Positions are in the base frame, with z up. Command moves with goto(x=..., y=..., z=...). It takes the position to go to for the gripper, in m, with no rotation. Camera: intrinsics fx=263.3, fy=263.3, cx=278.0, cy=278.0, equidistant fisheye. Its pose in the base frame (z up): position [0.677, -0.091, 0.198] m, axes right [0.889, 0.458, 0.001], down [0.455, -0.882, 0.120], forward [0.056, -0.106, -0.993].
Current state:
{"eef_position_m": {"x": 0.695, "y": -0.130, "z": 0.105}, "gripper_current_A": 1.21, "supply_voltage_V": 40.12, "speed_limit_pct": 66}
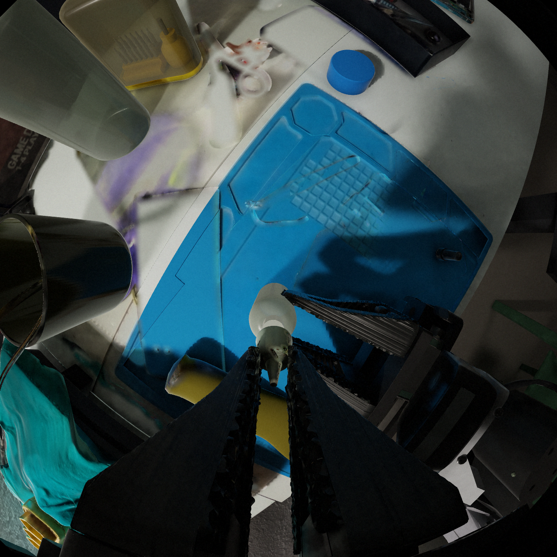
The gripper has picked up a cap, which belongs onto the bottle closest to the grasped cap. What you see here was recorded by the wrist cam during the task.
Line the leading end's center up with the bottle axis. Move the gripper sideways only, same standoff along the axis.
goto(x=0.695, y=-0.133, z=0.105)

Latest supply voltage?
40.12 V

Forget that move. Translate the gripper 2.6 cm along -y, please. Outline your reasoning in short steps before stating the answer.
Now at {"x": 0.695, "y": -0.130, "z": 0.105}
Move by {"x": 0.000, "y": -0.026, "z": 0.000}
x: 0.695 + 0.000 = 0.695
y: -0.130 - 0.026 = -0.156
z: 0.105 + 0.000 = 0.105
=> goto(x=0.695, y=-0.156, z=0.105)
